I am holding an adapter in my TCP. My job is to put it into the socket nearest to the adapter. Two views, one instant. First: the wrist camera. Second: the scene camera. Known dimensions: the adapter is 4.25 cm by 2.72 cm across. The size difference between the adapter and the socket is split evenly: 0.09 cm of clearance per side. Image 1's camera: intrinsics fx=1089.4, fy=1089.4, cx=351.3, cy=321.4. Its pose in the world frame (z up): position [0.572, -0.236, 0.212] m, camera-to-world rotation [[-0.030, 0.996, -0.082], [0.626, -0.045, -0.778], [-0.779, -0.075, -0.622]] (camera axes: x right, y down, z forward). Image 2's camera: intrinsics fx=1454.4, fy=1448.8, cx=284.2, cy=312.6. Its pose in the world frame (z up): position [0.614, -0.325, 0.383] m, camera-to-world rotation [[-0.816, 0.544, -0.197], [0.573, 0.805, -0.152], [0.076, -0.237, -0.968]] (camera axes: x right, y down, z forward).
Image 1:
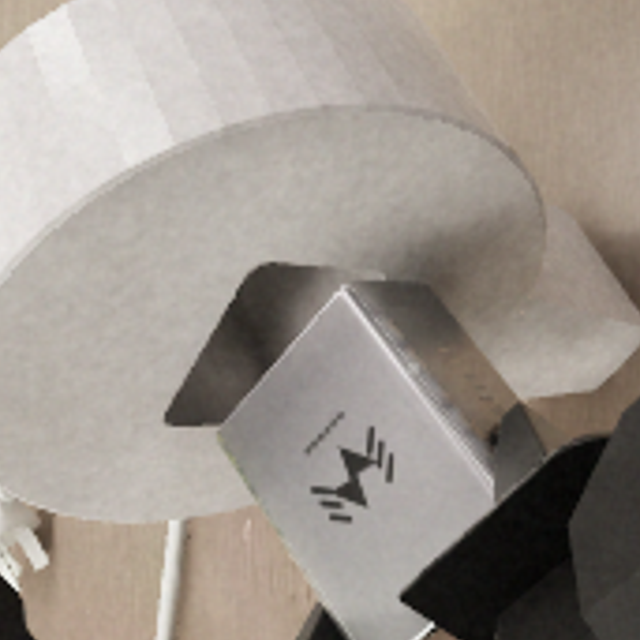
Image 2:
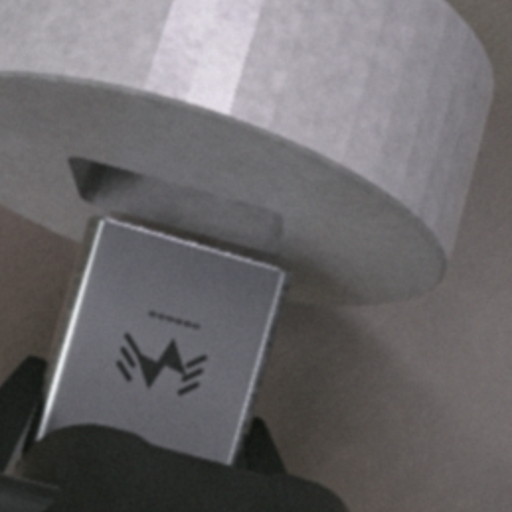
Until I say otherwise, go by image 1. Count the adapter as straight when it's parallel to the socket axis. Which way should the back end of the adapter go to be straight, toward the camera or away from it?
Toward the camera, by 10°.
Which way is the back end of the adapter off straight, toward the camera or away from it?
Away from the camera, by 10°.
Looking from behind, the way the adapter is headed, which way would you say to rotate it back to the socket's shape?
Counterclockwise.
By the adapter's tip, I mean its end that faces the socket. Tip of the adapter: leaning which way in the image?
Left
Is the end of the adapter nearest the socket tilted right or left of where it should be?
left
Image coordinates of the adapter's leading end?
[320, 359]
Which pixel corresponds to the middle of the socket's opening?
[272, 351]
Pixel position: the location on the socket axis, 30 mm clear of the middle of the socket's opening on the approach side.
[332, 487]
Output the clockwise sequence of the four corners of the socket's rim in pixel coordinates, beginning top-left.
[254, 260], [393, 272], [286, 424], [156, 426]
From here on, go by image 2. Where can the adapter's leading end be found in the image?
[189, 243]
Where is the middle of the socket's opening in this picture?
[177, 206]
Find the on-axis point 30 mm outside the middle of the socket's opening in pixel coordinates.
[134, 343]
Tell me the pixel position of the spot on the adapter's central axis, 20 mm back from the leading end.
[162, 335]
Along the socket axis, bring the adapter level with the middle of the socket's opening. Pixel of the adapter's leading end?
[196, 221]
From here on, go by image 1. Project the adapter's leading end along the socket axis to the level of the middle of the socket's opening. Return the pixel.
[311, 339]
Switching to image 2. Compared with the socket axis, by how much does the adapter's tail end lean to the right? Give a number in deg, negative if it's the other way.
1
